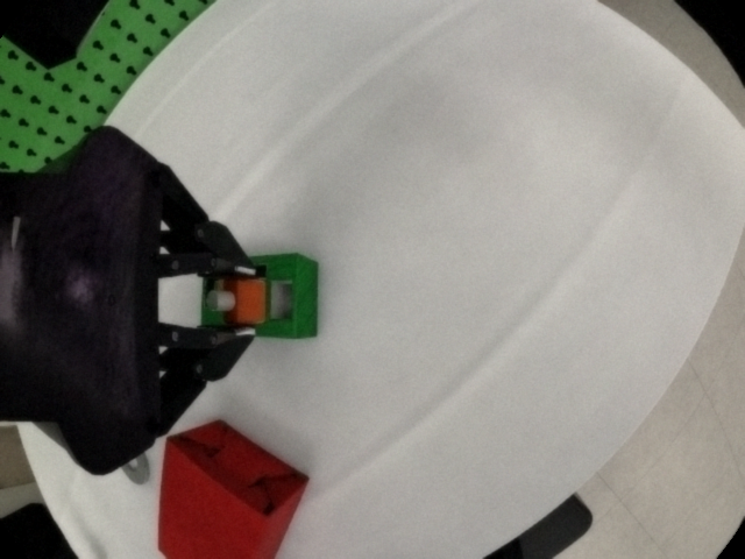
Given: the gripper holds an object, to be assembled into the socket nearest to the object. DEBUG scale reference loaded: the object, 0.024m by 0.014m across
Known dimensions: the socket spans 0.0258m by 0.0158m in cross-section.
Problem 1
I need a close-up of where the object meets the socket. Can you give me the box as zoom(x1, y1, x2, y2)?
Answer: zoom(200, 240, 340, 380)
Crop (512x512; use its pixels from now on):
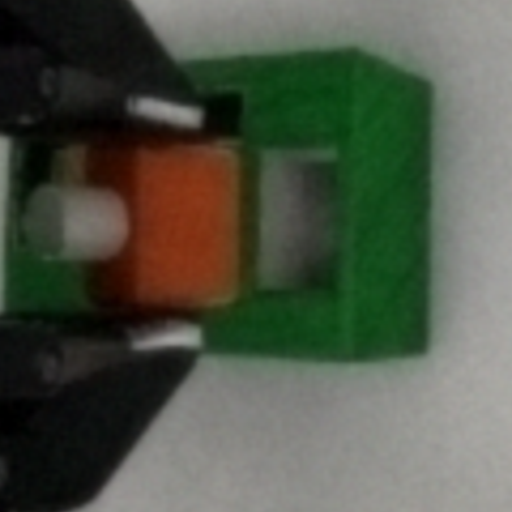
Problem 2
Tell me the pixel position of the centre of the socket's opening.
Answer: (295, 220)
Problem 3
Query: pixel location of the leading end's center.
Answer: (213, 226)
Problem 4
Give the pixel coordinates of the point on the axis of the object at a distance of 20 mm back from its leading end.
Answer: (125, 224)
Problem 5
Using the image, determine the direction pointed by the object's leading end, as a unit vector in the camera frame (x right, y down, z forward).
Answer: [0.34, 0.07, 0.94]
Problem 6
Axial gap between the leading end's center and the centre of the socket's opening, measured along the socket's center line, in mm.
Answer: 26.2 mm
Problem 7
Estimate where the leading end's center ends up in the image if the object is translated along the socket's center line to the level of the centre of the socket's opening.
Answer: (295, 236)
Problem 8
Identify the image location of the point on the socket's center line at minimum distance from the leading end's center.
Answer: (213, 207)
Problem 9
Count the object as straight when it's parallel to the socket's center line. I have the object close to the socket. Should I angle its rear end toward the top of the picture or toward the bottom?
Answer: Top
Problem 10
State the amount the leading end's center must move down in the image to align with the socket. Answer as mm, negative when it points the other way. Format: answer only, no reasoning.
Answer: -3.0
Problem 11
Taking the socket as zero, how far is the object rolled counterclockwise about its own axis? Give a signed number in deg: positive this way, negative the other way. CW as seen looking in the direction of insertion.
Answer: -1
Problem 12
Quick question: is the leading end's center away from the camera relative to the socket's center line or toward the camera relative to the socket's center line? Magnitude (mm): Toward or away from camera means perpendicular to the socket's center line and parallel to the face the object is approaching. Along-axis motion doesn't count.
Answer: 0.5 mm toward
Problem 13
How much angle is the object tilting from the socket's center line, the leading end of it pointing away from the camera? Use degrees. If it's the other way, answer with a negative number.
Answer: -6
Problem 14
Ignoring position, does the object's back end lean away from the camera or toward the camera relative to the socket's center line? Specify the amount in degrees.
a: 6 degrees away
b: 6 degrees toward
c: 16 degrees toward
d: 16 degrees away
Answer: a
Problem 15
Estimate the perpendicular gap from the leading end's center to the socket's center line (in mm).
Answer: 3.0
